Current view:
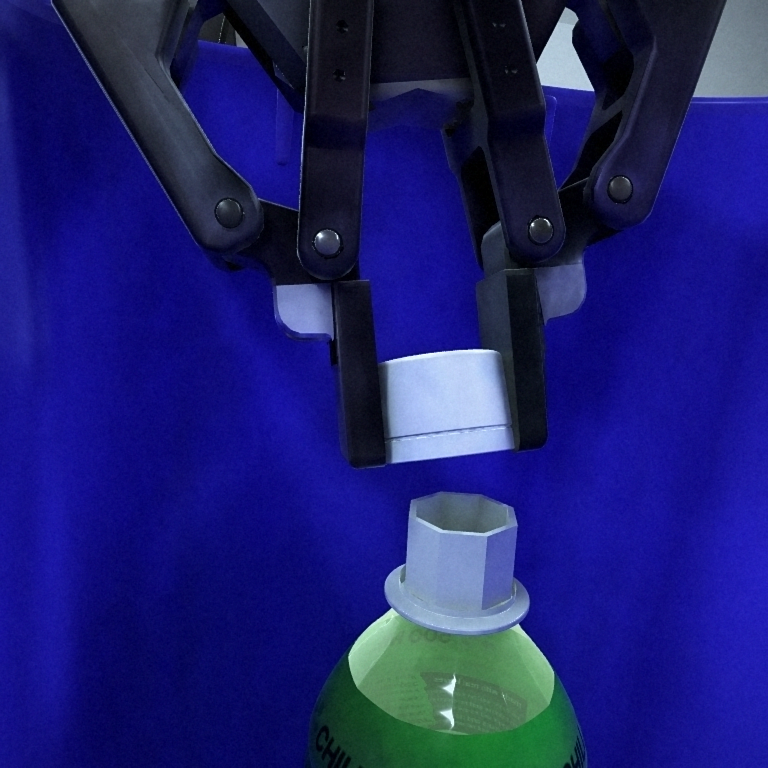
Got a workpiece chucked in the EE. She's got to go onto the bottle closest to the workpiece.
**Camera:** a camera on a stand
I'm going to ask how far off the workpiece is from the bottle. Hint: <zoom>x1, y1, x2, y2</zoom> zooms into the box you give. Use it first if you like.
<zoom>260, 350, 560, 650</zoom>
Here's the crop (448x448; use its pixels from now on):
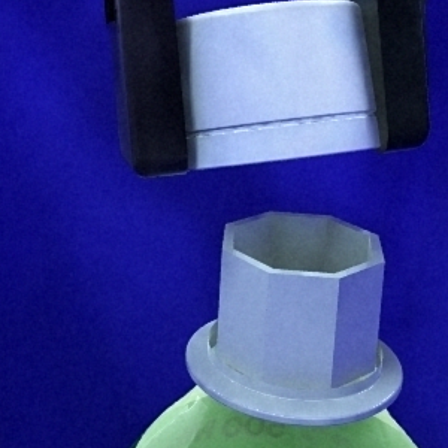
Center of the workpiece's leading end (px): [275, 160]
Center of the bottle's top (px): [302, 242]
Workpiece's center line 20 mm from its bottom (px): [258, 22]
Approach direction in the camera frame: [-0.04, 0.98, 0.22]
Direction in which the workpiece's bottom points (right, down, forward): [0.12, 0.99, -0.10]
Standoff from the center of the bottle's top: 12.6 mm
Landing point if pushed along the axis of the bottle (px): [270, 243]

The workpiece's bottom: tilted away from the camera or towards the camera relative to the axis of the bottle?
Towards

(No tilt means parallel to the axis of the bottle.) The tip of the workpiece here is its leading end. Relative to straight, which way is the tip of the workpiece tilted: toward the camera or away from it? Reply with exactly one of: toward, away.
toward

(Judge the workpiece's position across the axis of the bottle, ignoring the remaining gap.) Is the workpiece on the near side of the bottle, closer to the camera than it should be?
Yes

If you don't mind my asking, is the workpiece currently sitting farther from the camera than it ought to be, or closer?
closer
